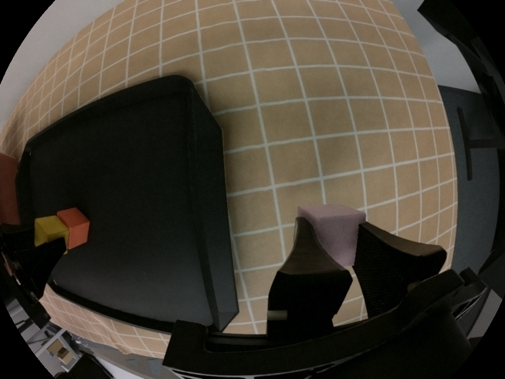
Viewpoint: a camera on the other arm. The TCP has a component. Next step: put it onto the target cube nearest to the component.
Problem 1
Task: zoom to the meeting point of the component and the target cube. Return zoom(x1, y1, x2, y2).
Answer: zoom(20, 190, 120, 290)
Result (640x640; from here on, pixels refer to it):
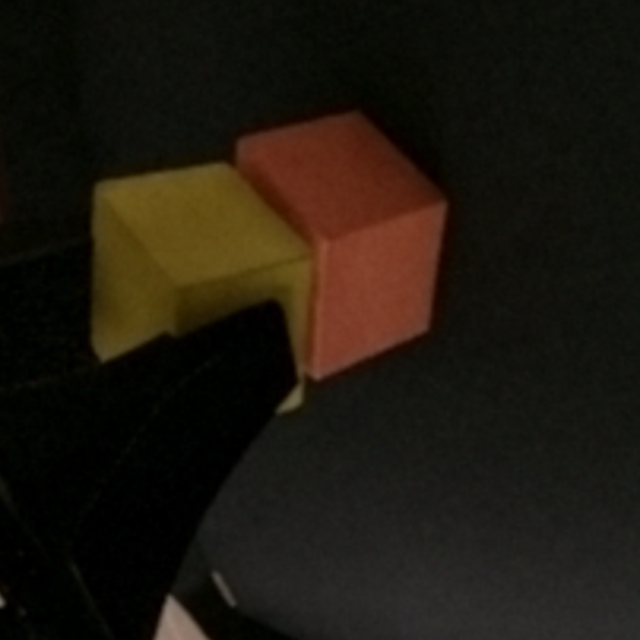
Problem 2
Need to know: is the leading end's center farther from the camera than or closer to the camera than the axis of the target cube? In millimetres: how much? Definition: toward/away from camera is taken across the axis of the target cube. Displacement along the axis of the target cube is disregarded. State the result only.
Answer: Farther, 2.4 mm
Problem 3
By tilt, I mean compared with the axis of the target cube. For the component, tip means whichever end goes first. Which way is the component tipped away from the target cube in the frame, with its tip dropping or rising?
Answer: dropping
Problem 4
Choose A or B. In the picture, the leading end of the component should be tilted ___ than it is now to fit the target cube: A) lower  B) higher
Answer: B
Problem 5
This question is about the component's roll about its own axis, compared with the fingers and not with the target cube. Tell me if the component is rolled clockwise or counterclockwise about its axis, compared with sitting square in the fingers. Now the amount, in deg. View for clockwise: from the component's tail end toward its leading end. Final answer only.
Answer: Clockwise, 1°
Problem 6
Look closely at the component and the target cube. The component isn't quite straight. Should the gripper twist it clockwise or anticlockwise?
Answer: clockwise
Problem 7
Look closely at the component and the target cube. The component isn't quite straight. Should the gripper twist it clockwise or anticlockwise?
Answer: clockwise
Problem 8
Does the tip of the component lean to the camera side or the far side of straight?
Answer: It leans to the far side, by 4°.
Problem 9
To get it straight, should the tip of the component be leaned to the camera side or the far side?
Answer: Lean it 4° to the camera side.
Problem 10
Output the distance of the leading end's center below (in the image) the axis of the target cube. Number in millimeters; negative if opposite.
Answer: 3.2
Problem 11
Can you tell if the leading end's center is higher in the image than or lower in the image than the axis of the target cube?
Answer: Lower
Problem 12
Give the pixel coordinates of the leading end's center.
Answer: (262, 282)
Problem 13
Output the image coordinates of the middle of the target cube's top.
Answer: (271, 261)
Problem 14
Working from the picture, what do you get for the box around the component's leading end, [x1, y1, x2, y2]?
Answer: [214, 159, 317, 405]
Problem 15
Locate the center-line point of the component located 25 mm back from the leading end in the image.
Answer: (167, 307)
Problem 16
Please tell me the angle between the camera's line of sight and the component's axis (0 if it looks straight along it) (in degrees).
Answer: 58°
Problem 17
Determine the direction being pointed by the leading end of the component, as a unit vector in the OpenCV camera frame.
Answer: [-0.04, -0.01, 1.00]
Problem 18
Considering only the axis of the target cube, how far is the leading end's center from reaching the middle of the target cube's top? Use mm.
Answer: 2.7 mm
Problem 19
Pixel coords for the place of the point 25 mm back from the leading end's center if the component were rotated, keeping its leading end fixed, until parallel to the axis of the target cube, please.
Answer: (166, 318)
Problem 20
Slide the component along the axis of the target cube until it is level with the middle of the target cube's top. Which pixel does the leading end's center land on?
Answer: (272, 279)
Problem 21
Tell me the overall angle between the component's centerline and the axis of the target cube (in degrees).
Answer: 6°
